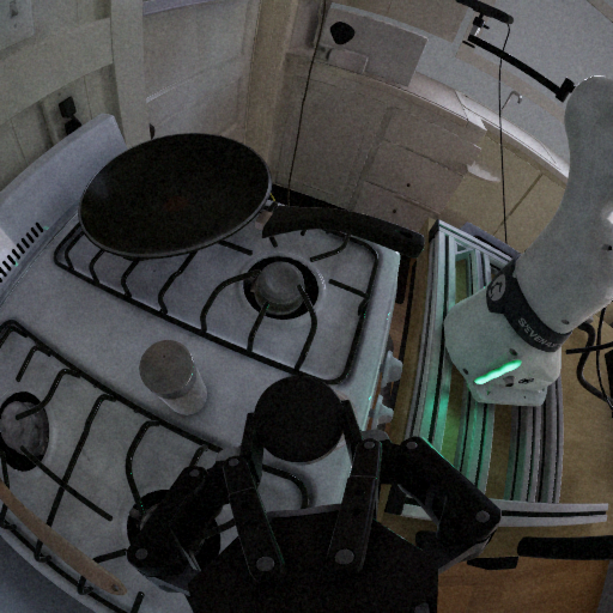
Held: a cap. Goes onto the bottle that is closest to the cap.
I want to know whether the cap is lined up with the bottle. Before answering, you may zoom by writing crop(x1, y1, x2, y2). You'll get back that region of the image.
crop(200, 330, 420, 550)
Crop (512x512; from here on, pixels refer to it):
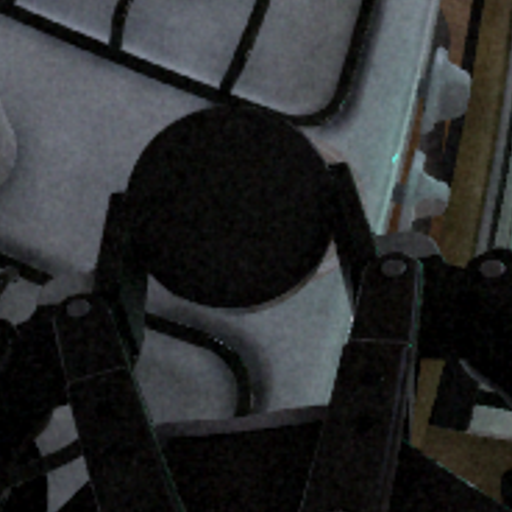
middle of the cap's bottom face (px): [233, 218]
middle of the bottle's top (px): [307, 197]
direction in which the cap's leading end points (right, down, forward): [0.04, 0.56, 0.83]
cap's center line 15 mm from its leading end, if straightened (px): [244, 209]
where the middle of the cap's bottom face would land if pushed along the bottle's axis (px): [223, 228]

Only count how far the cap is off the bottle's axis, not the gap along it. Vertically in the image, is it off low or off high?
Low

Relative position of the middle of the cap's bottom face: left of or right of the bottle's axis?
left

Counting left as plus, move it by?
-24 mm

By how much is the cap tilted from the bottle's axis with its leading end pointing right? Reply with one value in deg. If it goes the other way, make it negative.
+13

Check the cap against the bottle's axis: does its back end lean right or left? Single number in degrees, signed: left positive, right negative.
+13
